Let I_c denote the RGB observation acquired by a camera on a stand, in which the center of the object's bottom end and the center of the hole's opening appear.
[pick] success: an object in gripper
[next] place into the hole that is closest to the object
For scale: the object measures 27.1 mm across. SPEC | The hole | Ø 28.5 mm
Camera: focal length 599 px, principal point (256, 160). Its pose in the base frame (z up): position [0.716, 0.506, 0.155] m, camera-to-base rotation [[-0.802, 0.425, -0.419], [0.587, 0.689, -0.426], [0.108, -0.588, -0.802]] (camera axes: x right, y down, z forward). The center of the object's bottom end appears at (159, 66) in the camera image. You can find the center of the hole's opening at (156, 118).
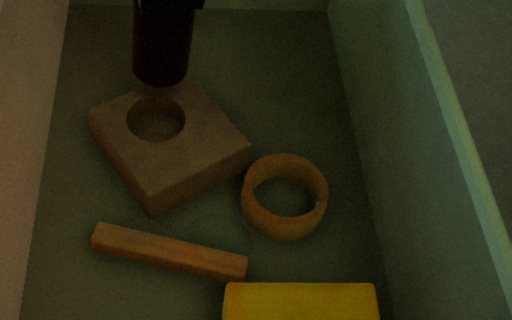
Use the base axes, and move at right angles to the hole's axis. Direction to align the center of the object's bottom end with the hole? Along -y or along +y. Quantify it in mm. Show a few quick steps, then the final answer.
Move right ≈ -2.6 mm, along [-0.87, 0.49, 0.00]
Move farther from the camera ≈ -16.5 mm, along [-0.49, -0.87, 0.00]
y: -2.6 × 0.49 + -16.5 × -0.87 = 13.1 mm
So: +y, 13.1 mm
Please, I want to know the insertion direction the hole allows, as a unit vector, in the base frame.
[0.00, 0.00, -1.00]
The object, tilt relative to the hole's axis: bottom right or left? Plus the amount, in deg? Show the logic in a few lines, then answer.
Bottom at (159, 66)
30 mm back along its center line: (163, 18)
If it were straight, that would be at (158, 17)
The difference has a component of 5.0 px right
At about 2.32 px/mm, that's 5.0 / 2.32 = 2.2 mm
Its tail end leans asin(2.2 / 30) = 4° that way, so its bottom points left
So: Left, 4°
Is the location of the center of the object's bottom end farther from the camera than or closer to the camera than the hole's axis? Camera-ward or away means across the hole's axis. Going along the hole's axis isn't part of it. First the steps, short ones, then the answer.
Bottom at (159, 66), hole at (156, 118)
Gap along the axis ≈ 18.7 mm
Pushed straight in, it lands at (160, 93)
Its miss has a component of 25.3 px farther from the camera
Scale that way ≈ 1.53 px/mm
Offset = 25.3 / 1.53 = 16.5 mm
So: Farther
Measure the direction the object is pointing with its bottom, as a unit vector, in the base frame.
[0.06, -0.05, -1.00]
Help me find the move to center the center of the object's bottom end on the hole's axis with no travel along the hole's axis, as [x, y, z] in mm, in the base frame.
[10.3, 13.2, 0.0]
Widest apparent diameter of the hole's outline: 60 px
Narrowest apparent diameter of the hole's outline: 45 px
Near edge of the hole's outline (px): (156, 141)
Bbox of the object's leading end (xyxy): [130, 46, 188, 87]
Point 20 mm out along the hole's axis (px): (154, 90)
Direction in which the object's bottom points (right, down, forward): [-0.18, 0.58, 0.80]
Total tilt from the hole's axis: 4°
